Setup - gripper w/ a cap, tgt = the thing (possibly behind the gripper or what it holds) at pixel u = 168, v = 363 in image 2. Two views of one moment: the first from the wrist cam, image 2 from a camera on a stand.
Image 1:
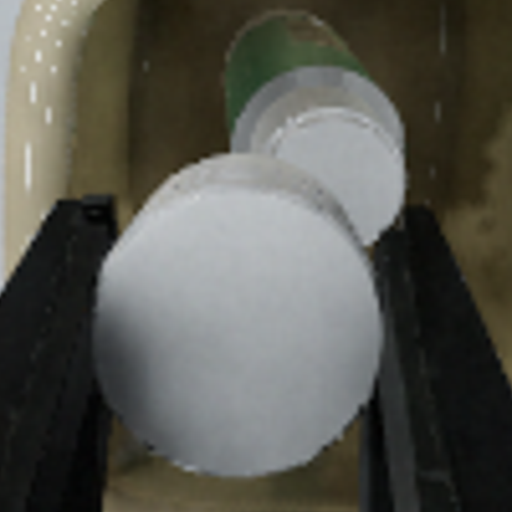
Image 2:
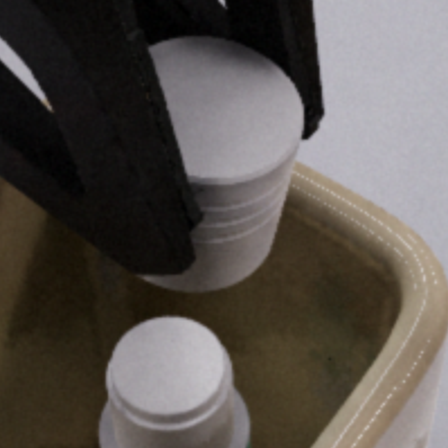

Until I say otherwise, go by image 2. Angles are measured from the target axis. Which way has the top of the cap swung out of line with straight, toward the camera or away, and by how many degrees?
Toward the camera, 2°
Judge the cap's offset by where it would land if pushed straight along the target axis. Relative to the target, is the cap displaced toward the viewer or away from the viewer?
Away from the viewer
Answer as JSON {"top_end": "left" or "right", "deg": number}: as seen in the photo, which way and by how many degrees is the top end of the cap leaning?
{"top_end": "right", "deg": 8}
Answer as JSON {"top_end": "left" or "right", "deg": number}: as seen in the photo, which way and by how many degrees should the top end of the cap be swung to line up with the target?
{"top_end": "left", "deg": 8}
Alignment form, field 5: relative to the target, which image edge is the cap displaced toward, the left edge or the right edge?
Right edge
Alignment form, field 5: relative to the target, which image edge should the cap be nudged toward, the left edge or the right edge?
Left edge
